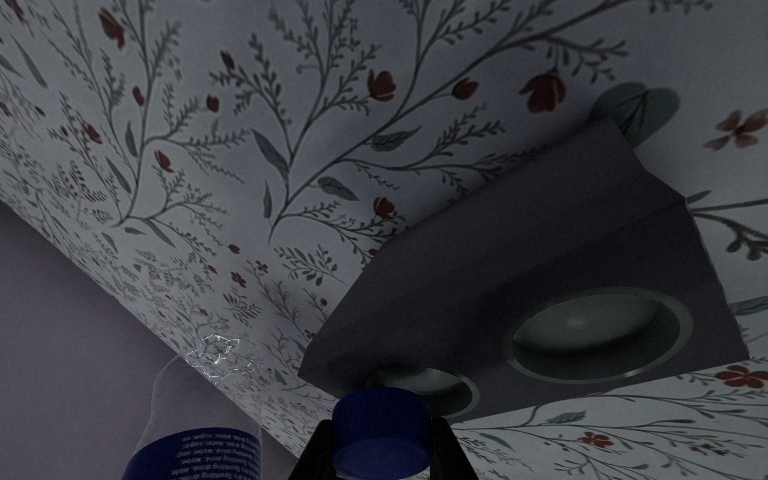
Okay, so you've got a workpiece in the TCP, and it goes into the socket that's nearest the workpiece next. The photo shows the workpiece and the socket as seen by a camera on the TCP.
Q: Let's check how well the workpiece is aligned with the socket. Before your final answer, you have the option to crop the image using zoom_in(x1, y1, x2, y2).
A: zoom_in(240, 190, 530, 480)
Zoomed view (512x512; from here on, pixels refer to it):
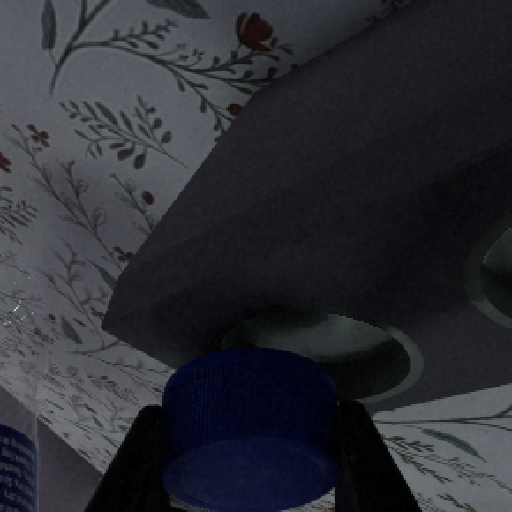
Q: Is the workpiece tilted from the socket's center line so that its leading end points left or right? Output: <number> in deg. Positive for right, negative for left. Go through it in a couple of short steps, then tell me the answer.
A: Leading end at (249, 396)
10 mm back along its center line: (250, 461)
If it were straight, that would be at (242, 464)
The difference has a component of 8.8 px right
At about 6.27 px/mm, that's 8.8 / 6.27 = 1.4 mm
Its back end leans asin(1.4 / 10) = 8° that way, so its leading end points left
So: -8
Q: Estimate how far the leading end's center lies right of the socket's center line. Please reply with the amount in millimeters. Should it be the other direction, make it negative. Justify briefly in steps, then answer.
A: Leading end at (249, 396), socket at (313, 360)
Gap along the axis ≈ 7.1 mm
Pushed straight in, it lands at (254, 355)
Its miss has a component of 59.6 px left
Scale that way ≈ 5.42 px/mm
Offset = 59.6 / 5.42 = 11.0 mm
So: -11.0
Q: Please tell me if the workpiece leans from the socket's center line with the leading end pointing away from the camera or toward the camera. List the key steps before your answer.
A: Leading end at (249, 396)
10 mm back along its center line: (250, 461)
If it were straight, that would be at (242, 464)
The difference has a component of 2.1 px toward the camera
At about 2.12 px/mm, that's 2.1 / 2.12 = 1.0 mm
Its back end leans asin(1.0 / 10) = 6° that way, so its leading end points away from the camera
So: away
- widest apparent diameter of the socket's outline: 190 px
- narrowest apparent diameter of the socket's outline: 88 px
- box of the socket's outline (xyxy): [220, 311, 410, 401]
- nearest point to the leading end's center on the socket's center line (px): (312, 403)
